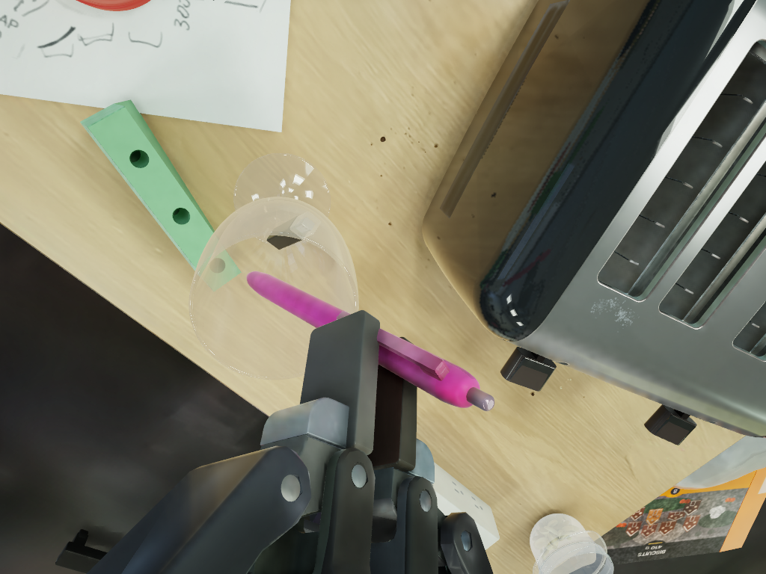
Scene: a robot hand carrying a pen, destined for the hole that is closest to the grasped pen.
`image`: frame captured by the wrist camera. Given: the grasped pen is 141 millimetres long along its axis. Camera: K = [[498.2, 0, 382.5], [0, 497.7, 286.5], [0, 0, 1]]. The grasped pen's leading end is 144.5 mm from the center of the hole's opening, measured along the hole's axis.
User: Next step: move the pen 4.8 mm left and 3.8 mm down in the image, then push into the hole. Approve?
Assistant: No. That move goes the wrong way. Swing the pen's tail end 3° left and 5° down in the image, pivoting on its leading end. Shift the pen 4.8 mm right and 3.8 mm down in the image. Then slide it straight in.

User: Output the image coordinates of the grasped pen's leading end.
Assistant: [249, 276]

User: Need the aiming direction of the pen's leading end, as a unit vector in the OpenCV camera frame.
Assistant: [-0.59, -0.22, 0.77]

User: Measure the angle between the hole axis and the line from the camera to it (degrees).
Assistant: 17°

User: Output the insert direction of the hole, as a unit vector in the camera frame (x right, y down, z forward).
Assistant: [-0.56, -0.31, 0.77]

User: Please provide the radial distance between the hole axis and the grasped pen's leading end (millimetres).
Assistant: 6.1 mm

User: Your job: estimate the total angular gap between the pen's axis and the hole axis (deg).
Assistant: 6°
